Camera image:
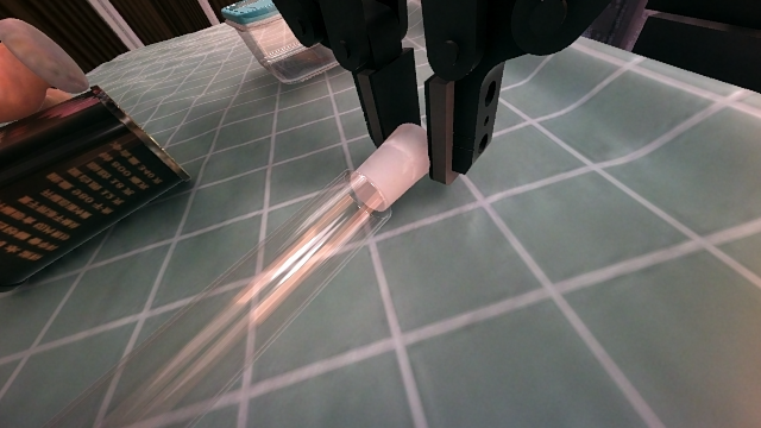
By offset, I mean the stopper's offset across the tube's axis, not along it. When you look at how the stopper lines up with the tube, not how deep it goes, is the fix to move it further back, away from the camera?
No

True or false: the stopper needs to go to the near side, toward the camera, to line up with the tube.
True

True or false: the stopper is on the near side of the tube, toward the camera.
False
